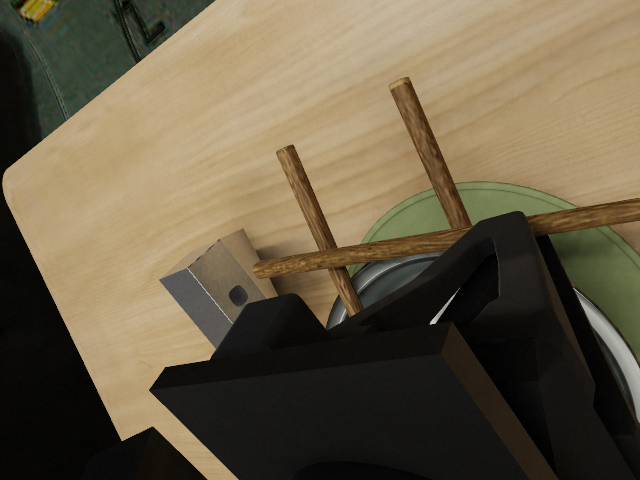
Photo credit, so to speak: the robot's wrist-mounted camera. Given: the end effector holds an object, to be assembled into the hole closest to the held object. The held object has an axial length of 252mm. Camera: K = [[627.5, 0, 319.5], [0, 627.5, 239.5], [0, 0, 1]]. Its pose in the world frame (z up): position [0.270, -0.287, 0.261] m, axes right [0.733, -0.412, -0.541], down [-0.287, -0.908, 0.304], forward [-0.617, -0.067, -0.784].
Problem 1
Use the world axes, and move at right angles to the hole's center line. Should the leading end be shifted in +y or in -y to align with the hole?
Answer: -y

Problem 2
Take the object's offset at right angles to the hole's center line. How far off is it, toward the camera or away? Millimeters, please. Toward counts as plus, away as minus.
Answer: +1.1 mm

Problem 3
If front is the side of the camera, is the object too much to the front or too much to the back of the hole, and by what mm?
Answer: Too much to the front, 1.1 mm.

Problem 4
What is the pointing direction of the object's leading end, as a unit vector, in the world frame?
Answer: [-0.98, 0.10, -0.19]

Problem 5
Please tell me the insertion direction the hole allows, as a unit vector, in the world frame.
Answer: [-0.97, 0.00, -0.23]

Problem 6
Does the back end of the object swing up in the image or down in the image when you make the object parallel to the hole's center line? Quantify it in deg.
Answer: up, 5.5°

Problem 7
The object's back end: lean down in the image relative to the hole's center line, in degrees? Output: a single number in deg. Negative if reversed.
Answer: 5.5

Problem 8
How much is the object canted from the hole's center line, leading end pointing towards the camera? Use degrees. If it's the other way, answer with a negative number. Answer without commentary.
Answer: 3.0

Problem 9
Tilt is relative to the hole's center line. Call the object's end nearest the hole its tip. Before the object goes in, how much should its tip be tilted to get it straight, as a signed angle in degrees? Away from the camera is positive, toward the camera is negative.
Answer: +3.0°

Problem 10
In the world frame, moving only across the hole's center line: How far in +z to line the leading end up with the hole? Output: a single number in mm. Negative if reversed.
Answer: 0.3
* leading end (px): (259, 270)
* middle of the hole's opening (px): (238, 295)
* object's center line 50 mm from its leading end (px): (333, 258)
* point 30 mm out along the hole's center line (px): (271, 286)
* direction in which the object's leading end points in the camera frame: [-0.66, 0.13, 0.74]
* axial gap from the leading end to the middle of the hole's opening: 25.9 mm
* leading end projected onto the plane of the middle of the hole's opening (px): (231, 279)
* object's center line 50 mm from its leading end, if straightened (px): (325, 247)
